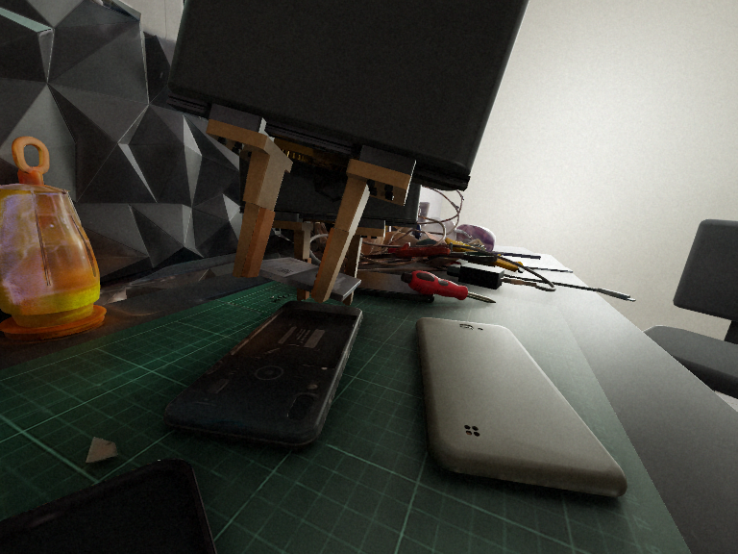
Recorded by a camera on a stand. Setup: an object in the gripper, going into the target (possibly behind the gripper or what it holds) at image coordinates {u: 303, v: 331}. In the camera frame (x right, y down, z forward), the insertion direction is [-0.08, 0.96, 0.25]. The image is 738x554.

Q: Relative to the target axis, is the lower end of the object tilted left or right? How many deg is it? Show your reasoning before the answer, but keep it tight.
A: Lower end at (310, 277)
10 mm back along its center line: (314, 263)
If it were straight, that would be at (310, 263)
The difference has a component of 3.7 px right
At about 1.56 px/mm, that's 3.7 / 1.56 = 2.4 mm
Its top leans asin(2.4 / 10) = 14° that way, so its lower end points left
Final answer: Left, 14°

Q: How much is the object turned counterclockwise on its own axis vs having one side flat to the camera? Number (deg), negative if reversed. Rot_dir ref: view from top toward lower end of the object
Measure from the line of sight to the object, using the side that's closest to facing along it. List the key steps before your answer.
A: Across its lower end, its midline runs from (268, 264) to (352, 291)
Square to the camera, that would run from (264, 265) to (353, 289)
So it's rolled about 14° clockwise
Final answer: -14

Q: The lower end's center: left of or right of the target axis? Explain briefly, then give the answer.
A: Lower end at (310, 277), target at (303, 331)
Gap along the axis ≈ 38.5 mm
Pushed straight in, it lands at (308, 331)
Its miss has a component of 4.6 px right
Scale that way ≈ 1.49 px/mm
Offset = 4.6 / 1.49 = 3.1 mm
Final answer: Right

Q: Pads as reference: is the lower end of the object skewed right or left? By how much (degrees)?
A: Unclear from this view: somewhere between 23° left and 19° right. I'd look again from closer, or from another side.

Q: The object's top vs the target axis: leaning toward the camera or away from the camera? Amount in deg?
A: Away, 4°

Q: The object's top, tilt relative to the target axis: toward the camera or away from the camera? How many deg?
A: Away, 4°

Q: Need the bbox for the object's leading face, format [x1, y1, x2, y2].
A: [238, 261, 360, 302]

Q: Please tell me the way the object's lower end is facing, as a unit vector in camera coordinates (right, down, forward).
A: [-0.29, 0.95, 0.13]

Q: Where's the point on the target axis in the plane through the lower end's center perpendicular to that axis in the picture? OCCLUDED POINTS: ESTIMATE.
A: (305, 277)
